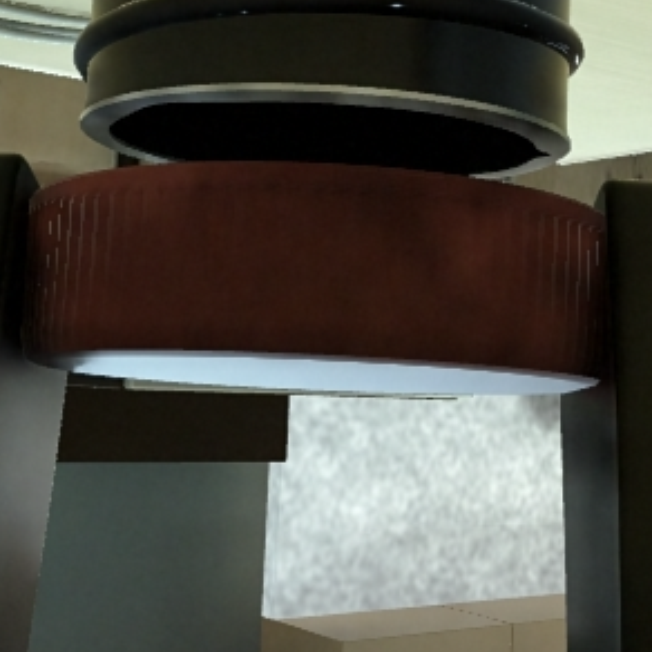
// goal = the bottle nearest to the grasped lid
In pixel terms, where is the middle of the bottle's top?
(326, 148)

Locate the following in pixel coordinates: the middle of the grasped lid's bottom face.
(325, 224)

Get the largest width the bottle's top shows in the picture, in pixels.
492 px

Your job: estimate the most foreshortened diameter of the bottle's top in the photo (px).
87 px

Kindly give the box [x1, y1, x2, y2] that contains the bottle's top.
[81, 94, 572, 185]

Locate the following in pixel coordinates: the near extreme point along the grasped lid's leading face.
(328, 162)

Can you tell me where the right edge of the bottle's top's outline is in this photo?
(569, 160)

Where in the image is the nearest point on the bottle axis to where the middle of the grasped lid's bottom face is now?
(322, 225)

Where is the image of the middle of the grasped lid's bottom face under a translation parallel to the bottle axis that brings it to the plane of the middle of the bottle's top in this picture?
(329, 147)

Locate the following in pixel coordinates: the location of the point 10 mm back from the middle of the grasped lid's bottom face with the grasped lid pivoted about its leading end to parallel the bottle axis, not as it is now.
(319, 365)

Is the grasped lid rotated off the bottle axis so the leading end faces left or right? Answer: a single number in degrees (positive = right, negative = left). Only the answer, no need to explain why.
0

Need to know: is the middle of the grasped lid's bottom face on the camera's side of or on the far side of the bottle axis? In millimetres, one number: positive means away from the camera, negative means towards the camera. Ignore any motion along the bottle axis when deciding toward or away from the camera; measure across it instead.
0

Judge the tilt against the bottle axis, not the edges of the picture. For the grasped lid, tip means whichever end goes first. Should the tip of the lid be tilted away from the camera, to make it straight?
No

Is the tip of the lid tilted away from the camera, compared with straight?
Yes
